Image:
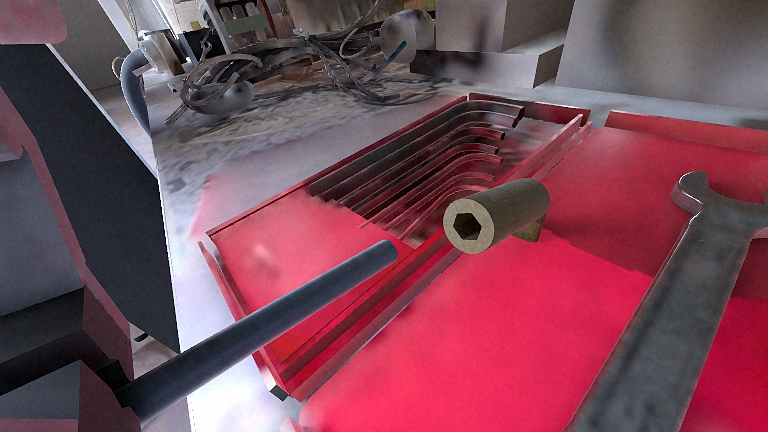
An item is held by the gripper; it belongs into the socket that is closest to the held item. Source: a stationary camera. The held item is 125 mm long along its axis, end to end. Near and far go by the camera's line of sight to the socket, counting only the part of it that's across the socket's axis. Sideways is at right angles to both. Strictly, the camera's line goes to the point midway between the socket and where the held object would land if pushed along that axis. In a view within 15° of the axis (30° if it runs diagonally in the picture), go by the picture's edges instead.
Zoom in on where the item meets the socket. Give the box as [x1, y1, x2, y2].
[280, 110, 530, 360]
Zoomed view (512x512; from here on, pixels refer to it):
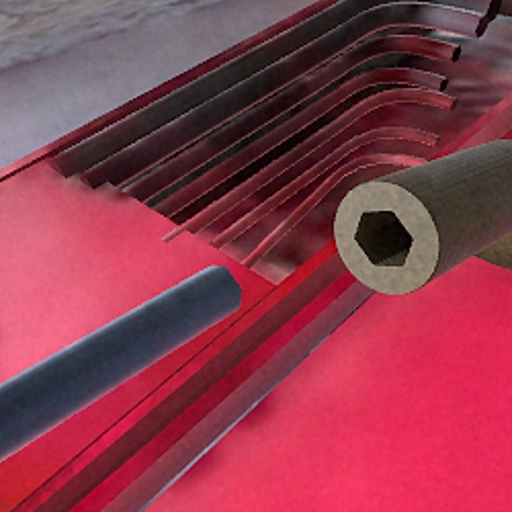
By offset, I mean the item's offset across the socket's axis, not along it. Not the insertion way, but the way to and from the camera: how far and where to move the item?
3 mm closer to the camera
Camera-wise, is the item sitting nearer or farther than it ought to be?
farther
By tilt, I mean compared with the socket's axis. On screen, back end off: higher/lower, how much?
Lower, 7°
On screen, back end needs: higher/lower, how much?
Higher, 7°
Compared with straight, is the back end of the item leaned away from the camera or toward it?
Away from the camera
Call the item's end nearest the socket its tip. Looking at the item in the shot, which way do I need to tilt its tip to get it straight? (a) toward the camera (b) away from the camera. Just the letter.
b
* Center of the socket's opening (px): x=382, y=238
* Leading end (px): x=225, y=286
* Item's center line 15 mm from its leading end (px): x=120, y=350
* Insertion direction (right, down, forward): [0.74, -0.22, 0.63]
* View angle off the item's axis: 58°
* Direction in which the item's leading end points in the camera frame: [0.74, -0.37, 0.56]
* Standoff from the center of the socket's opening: 28 mm
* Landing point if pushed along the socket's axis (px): x=358, y=231
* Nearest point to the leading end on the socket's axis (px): x=250, y=298
